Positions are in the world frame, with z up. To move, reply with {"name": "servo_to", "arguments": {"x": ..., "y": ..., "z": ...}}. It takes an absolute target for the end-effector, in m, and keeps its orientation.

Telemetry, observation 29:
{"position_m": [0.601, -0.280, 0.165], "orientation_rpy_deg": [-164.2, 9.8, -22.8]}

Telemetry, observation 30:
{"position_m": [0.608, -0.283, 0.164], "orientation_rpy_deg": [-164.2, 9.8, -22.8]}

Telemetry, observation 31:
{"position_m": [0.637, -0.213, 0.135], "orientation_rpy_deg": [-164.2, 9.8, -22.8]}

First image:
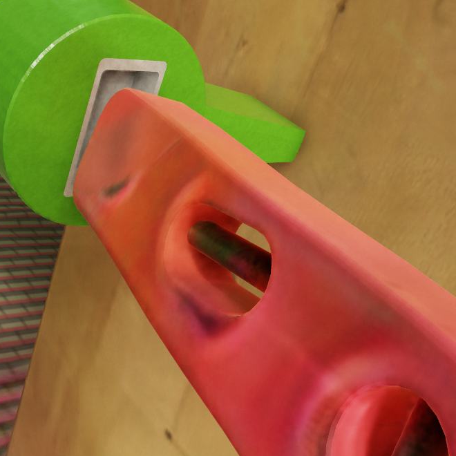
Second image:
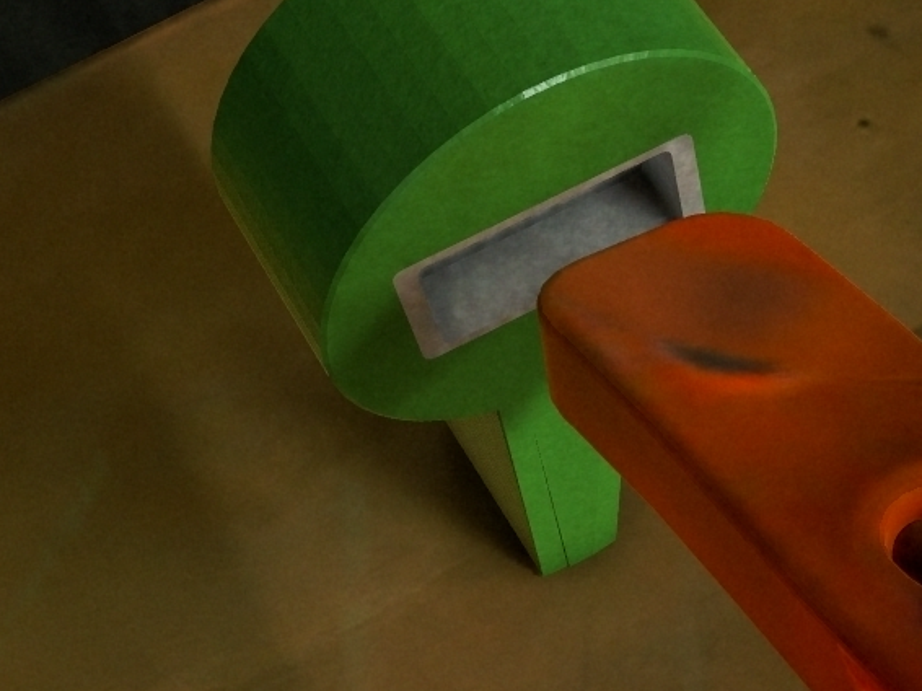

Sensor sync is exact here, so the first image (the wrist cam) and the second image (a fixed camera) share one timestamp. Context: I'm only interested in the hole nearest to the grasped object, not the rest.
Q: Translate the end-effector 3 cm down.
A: {"name": "servo_to", "arguments": {"x": 0.637, "y": -0.213, "z": 0.105}}
